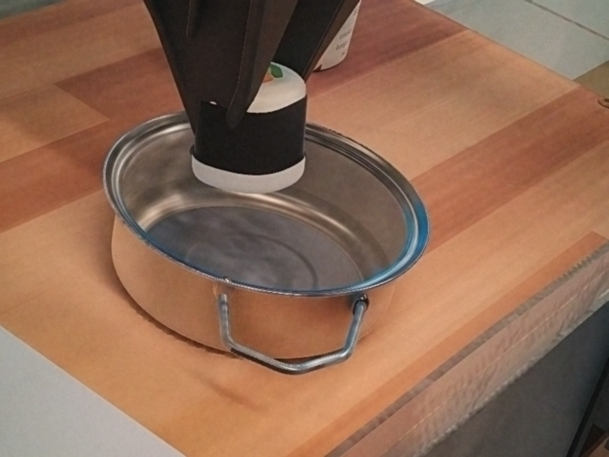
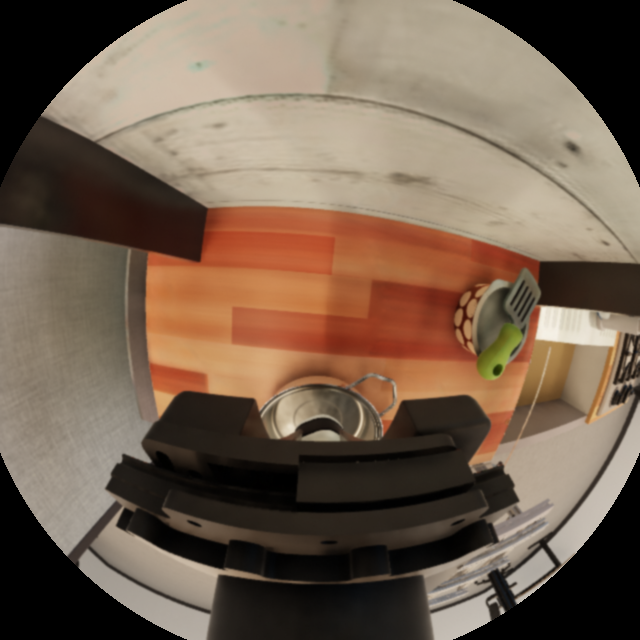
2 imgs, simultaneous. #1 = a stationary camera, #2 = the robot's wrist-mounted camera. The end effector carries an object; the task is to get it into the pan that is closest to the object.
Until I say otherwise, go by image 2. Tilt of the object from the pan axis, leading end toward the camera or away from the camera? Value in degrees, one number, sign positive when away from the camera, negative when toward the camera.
10
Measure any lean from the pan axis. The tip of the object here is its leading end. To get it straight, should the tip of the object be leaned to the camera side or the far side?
Lean it 10° to the camera side.
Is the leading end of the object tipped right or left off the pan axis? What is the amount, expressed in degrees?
1° left
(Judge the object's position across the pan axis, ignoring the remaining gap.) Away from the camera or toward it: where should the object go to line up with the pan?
Away from it
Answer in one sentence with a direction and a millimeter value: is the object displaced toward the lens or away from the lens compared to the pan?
It is displaced 8.8 mm toward the lens.
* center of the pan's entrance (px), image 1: [269, 193]
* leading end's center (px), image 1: [248, 171]
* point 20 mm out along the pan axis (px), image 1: [282, 135]
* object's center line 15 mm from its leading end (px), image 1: [250, 124]
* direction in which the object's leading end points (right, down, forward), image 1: [-0.06, 0.88, 0.46]
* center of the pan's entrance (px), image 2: [318, 441]
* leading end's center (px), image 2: [319, 434]
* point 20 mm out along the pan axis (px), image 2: [318, 459]
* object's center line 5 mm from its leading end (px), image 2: [319, 438]
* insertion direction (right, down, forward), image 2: [-0.01, -0.17, 0.99]
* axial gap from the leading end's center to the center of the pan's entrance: 3.0 mm
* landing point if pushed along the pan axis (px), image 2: [319, 432]
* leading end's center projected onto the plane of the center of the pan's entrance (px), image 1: [246, 179]
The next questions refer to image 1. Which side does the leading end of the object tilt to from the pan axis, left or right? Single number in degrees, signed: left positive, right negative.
-9
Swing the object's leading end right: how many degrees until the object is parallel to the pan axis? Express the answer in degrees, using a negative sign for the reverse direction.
-9
